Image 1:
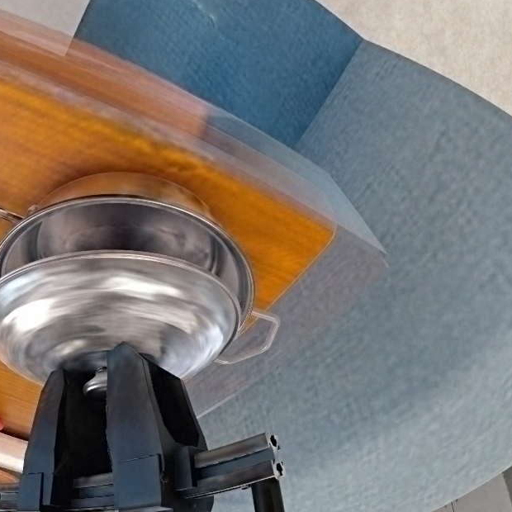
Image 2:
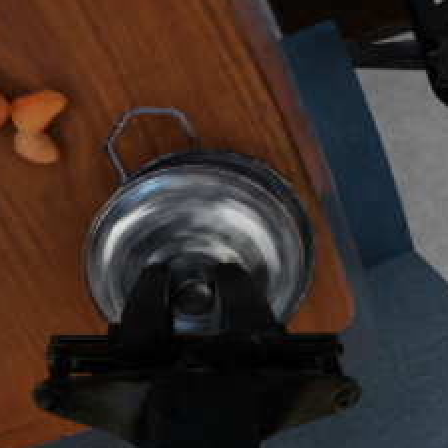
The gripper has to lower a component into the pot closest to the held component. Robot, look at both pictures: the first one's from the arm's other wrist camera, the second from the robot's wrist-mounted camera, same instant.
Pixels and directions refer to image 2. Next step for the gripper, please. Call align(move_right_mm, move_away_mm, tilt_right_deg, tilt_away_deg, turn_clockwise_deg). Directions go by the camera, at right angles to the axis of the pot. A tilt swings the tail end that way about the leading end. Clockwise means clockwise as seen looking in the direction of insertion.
align(5.2, -0.8, 1, -8, 0)
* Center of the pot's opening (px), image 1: [119, 311]
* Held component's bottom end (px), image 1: [109, 335]
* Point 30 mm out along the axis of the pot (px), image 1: [113, 381]
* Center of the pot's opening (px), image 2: [206, 260]
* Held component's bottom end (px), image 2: [195, 269]
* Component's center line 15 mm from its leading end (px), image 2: [195, 288]
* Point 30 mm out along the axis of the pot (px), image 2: [209, 287]
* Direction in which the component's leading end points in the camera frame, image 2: [0.03, -0.55, 0.84]
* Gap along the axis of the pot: 8.1 mm
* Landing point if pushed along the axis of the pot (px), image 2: [194, 262]
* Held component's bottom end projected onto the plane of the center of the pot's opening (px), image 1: [110, 318]
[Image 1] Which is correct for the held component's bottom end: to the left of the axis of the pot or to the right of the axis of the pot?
Left
